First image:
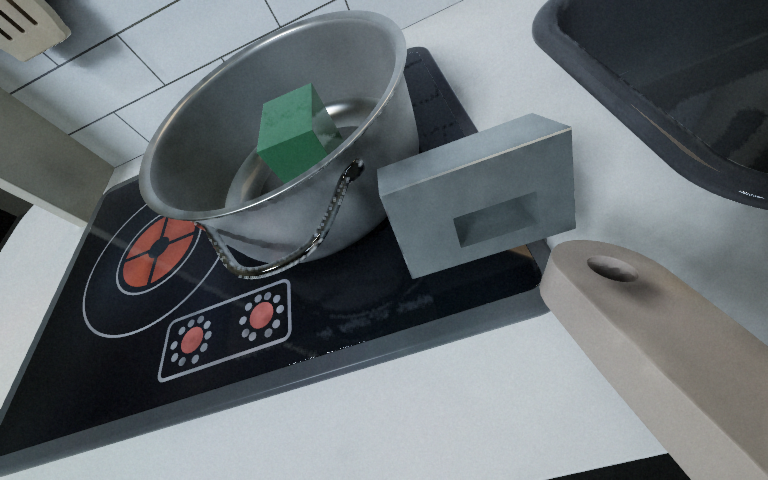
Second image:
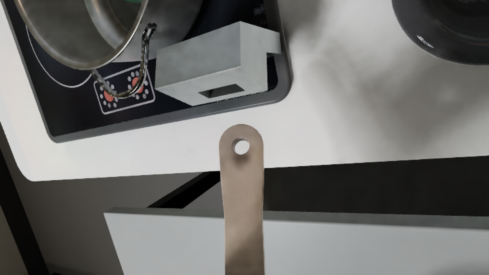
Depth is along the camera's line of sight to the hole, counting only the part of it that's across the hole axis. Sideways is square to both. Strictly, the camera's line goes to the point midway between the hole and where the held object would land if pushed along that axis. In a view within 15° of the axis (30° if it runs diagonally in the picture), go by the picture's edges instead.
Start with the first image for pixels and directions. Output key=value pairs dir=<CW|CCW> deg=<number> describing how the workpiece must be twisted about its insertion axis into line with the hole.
dir=CCW deg=21
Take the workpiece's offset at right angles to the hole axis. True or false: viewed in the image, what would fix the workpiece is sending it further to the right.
False
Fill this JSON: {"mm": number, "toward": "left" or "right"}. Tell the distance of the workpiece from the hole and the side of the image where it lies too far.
{"mm": 7.0, "toward": "right"}
